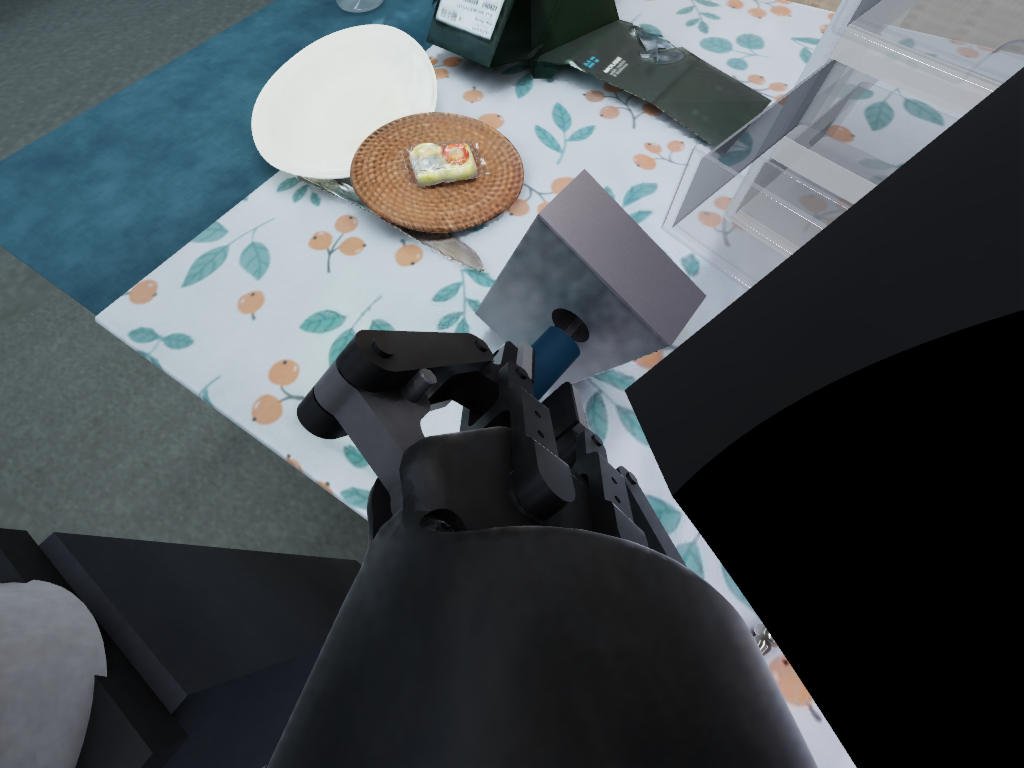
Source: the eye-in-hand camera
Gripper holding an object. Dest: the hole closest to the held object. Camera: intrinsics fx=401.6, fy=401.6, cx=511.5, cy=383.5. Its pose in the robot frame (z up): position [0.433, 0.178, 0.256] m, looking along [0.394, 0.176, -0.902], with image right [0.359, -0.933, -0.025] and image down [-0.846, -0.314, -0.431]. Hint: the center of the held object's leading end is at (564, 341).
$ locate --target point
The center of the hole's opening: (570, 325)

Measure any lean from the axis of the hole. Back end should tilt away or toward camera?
toward

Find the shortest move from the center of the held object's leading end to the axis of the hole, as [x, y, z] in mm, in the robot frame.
[0.7, 2.4, 0.9]

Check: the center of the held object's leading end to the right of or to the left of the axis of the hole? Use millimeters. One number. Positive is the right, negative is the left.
2.7

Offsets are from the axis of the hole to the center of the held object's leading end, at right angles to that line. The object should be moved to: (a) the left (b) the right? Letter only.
a

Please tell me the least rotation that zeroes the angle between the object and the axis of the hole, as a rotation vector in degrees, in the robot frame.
[2, 6, 4]

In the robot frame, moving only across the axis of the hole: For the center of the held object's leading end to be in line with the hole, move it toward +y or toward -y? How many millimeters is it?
+y, 2.4 mm

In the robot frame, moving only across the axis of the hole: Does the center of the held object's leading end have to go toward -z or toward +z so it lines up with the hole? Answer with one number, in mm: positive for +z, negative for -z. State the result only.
0.9

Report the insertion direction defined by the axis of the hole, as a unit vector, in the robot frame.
[0.96, -0.29, 0.00]
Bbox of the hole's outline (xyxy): [551, 308, 589, 342]
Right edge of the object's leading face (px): (579, 355)
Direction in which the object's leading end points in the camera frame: [0.67, -0.72, 0.20]
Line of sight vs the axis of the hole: 59.5 degrees
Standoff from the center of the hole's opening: 8.9 mm
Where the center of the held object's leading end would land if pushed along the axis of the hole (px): (574, 329)
